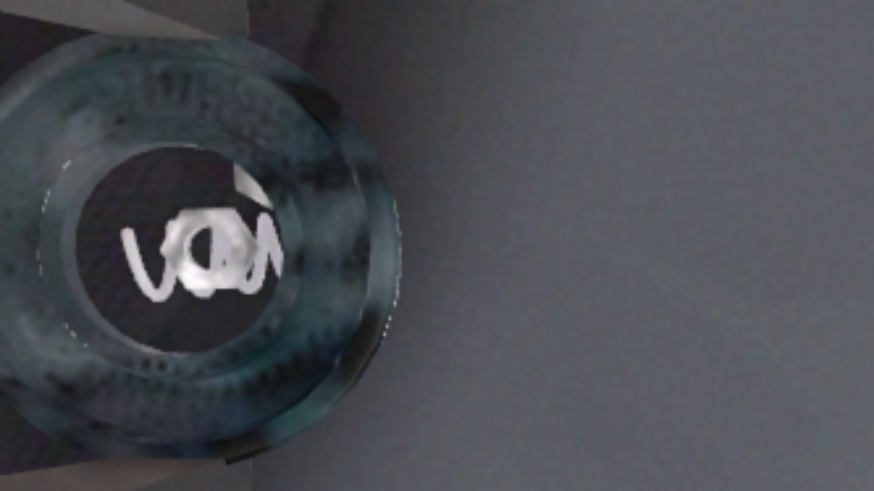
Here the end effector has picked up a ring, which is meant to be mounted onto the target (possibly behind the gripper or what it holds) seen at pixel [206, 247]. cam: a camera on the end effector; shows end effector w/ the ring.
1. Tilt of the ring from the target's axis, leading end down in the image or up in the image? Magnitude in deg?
down, 2 degrees
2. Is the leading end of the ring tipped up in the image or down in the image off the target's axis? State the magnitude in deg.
down, 2 degrees
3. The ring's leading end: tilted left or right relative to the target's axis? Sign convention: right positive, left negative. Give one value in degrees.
4
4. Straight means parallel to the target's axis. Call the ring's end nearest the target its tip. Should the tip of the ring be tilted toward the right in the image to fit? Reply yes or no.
no
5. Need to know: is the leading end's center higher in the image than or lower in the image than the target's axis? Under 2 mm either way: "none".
none
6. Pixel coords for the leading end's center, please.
(184, 250)
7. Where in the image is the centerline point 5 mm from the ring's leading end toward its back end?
(172, 249)
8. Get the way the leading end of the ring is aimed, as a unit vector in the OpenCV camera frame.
[-0.14, -0.08, 0.99]
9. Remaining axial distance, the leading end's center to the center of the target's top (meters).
Unclear when looking along the axis: about 0.0000 to 0.0100 m. A look from the side would help.
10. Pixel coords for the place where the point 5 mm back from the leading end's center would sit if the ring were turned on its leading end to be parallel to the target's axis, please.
(176, 250)
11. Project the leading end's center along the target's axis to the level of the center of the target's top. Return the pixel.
(190, 250)
